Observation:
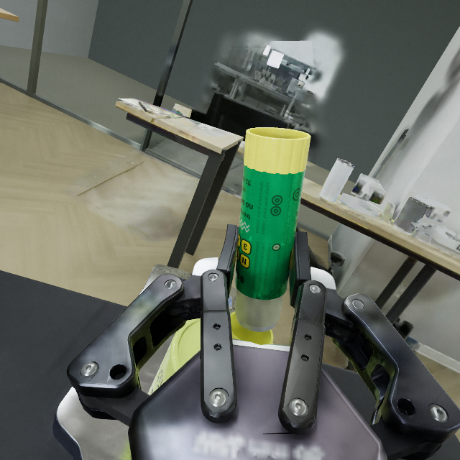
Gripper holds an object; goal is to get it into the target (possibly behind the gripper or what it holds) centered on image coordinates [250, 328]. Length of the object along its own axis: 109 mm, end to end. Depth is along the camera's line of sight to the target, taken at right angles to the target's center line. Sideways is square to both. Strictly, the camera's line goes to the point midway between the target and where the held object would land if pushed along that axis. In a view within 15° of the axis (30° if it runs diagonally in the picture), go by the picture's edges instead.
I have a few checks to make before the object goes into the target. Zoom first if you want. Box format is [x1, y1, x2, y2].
[150, 140, 410, 400]
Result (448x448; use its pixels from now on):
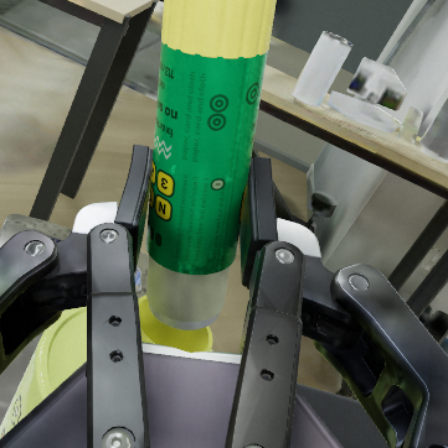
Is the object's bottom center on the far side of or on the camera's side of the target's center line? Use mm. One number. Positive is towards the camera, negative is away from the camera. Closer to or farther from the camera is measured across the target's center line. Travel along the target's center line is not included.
-0.6
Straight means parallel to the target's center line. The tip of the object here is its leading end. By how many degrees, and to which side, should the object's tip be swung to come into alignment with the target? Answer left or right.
18 degrees, left
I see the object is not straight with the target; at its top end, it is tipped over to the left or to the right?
It is tipped to the left.
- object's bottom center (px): (183, 306)
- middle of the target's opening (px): (173, 324)
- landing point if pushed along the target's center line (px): (174, 324)
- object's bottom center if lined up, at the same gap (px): (183, 307)
